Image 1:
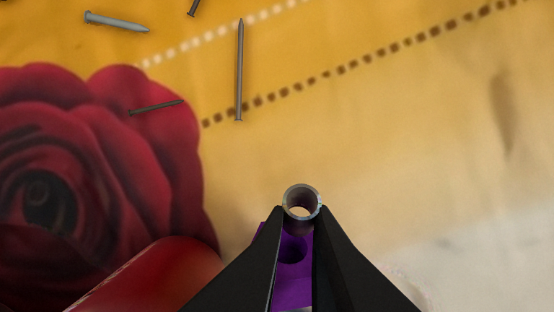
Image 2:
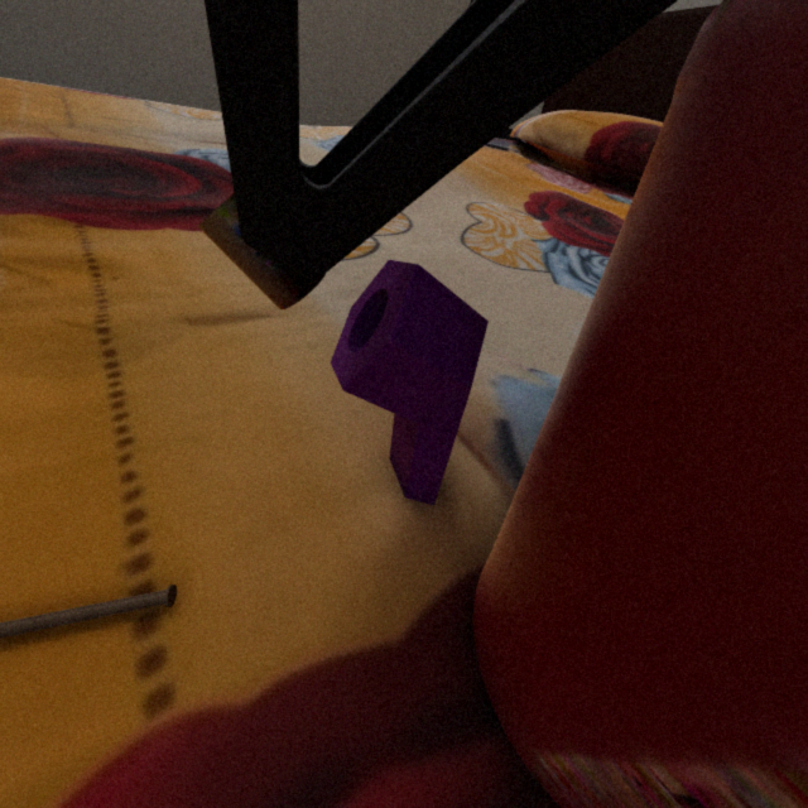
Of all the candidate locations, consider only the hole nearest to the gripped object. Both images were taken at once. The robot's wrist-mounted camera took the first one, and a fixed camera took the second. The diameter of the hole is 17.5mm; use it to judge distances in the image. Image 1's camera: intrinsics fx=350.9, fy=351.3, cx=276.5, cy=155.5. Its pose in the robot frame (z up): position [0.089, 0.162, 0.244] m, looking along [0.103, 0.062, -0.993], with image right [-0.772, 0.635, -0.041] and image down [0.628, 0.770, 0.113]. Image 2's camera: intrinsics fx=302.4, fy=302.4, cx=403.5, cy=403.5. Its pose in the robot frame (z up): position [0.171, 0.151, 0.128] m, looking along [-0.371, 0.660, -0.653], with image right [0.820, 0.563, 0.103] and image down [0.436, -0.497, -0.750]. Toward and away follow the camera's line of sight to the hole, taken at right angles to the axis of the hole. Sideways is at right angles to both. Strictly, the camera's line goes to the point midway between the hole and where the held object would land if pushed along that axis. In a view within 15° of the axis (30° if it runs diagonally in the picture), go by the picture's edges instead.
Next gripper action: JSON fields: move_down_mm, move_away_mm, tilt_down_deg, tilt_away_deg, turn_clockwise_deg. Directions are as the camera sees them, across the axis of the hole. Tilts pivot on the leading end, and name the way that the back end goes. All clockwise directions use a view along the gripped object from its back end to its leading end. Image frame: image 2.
{"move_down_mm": -1.1, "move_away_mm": -3.4, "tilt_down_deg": 19, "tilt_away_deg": 7, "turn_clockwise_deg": 0}
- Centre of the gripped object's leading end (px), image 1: (298, 219)
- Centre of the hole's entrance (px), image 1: (288, 246)
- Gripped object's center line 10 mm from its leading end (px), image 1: (299, 211)
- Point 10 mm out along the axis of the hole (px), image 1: (289, 232)
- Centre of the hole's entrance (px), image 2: (366, 320)
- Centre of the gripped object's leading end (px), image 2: (302, 287)
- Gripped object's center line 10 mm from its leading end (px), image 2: (268, 248)
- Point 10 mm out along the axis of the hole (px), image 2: (330, 298)
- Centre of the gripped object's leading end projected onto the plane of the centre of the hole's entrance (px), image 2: (360, 322)
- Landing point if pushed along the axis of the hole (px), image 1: (294, 243)

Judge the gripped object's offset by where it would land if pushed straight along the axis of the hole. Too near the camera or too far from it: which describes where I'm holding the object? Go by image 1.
Too far from it.

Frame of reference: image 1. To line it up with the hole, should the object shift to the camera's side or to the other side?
the camera's side
